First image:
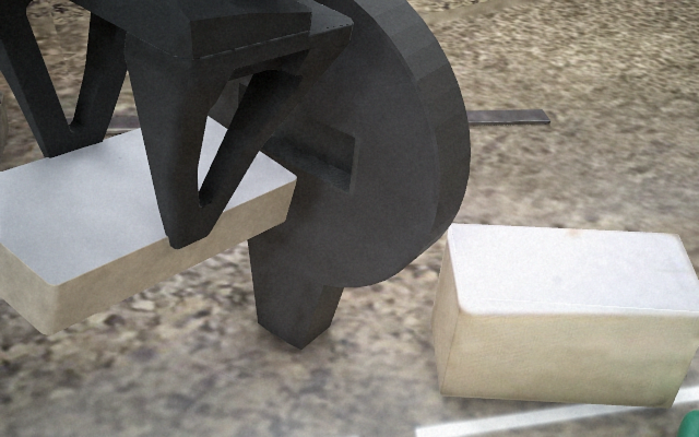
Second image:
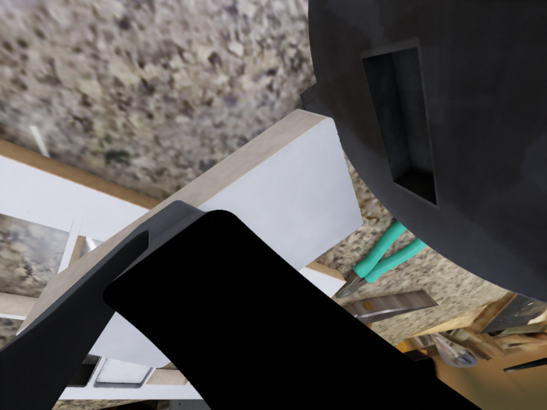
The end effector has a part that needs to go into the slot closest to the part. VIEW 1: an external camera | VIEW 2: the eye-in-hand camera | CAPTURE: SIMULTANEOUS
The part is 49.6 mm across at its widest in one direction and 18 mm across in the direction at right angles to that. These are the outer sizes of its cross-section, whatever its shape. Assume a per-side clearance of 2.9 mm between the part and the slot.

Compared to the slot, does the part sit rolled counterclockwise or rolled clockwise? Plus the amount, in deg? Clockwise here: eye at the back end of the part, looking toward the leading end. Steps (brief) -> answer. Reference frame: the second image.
Across its leading end, its midline runs from [315, 109] to [350, 212]
Matched to the slot, that would run from [310, 109] to [354, 215]
So it's rolled about 7° clockwise
Final answer: Clockwise, 7°
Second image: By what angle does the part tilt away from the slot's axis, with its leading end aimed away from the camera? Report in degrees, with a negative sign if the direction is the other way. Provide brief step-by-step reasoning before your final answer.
If it were straight, the part would be seen about 77° from end-on
It's seen about 70° from end-on
Its back end leans 77 - 70 = 7° toward the camera, so its leading end points away from the camera
Final answer: 7
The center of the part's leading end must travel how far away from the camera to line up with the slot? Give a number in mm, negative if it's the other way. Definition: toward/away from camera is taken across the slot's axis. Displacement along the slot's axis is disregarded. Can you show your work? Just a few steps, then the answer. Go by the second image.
The second image: leading end at [336, 171], slot at [401, 136]
The first image: leading end at [242, 163], slot at [293, 137]
Let g be the gap along the axis, d the offset away from the second image's camera, and s the offset downward in the second image
s ≈ -1.6 mm
In the second image it looks 22.5 mm out along the axis: 0.87 g + 0.49 d + 0.01 s = 22.5
In the first image it looks -0.5 mm across the axis (down is positive): 0.98 d + 0.21 s = -0.5
Solving: g = 26.0 mm, d = -0.2 mm
Final answer: 0.2
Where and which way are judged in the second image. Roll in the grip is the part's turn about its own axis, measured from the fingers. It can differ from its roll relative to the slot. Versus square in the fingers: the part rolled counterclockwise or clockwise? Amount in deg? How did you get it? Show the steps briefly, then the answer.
Across its leading end, its midline runs from [315, 109] to [350, 212]
Square in the fingers, that would run from [311, 109] to [353, 215]
So it's rolled about 5° clockwise
Final answer: Clockwise, 5°
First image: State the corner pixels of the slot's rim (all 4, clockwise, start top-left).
[238, 82], [355, 137], [348, 193], [237, 136]
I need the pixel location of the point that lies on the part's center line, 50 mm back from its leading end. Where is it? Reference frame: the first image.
[135, 206]
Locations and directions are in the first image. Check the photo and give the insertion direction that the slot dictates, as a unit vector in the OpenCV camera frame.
[0.60, -0.42, 0.68]
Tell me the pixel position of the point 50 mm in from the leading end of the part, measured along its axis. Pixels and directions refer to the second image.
[225, 248]
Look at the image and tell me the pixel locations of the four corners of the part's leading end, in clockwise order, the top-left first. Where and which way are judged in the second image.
[301, 106], [332, 114], [364, 224], [337, 202]
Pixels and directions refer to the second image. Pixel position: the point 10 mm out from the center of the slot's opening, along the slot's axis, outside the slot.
[376, 151]
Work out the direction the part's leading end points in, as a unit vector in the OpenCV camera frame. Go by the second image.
[0.82, -0.57, 0.02]
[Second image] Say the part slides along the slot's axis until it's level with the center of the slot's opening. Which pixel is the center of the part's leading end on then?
[399, 132]
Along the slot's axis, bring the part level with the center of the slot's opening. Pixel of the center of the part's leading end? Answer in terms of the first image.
[289, 137]
